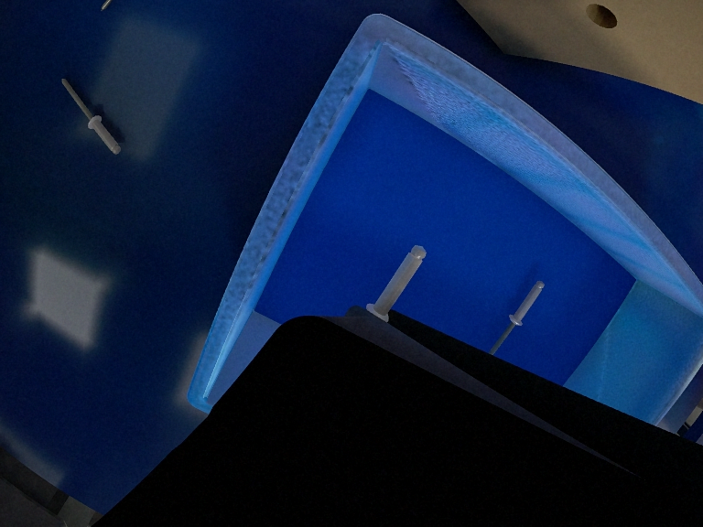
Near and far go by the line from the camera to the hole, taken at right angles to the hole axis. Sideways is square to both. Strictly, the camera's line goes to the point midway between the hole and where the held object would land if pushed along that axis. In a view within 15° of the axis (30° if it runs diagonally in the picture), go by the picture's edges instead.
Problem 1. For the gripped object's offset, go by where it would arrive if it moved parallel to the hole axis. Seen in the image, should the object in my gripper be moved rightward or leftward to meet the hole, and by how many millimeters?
Rightward, 9.2 mm
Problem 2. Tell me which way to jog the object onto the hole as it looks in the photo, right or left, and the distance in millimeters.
Right, 9.2 millimeters
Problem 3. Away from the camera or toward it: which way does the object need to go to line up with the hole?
toward
